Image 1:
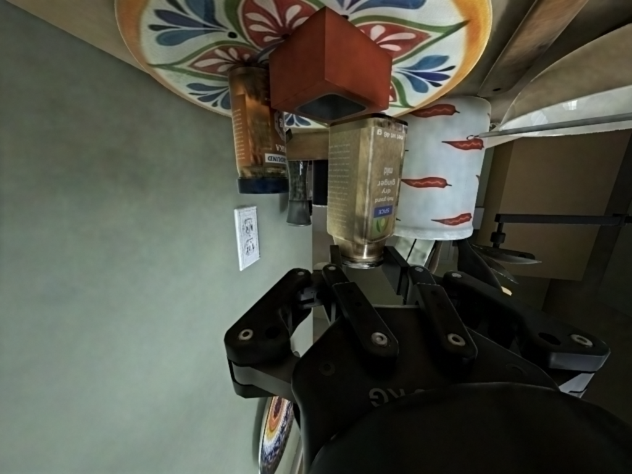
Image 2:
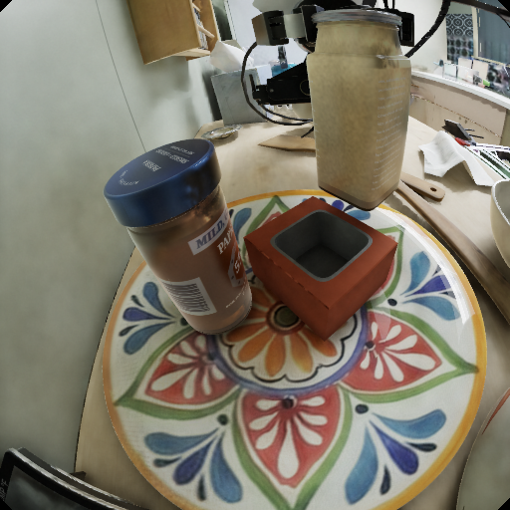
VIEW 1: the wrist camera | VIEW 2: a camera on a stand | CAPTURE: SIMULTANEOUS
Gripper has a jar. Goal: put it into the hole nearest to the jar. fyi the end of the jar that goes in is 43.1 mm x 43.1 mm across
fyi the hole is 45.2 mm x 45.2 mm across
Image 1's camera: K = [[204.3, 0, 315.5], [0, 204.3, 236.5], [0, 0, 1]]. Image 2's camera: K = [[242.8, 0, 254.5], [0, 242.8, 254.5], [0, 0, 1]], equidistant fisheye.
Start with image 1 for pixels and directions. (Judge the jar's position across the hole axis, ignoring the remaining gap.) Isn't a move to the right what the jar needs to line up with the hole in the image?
No
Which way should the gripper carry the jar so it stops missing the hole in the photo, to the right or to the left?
It should carry it to the left.
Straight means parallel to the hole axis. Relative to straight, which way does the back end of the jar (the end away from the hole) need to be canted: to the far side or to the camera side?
Camera side
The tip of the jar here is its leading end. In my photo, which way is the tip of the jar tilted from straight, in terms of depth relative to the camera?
Toward the camera
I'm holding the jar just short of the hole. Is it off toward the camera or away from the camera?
It's off toward the camera.
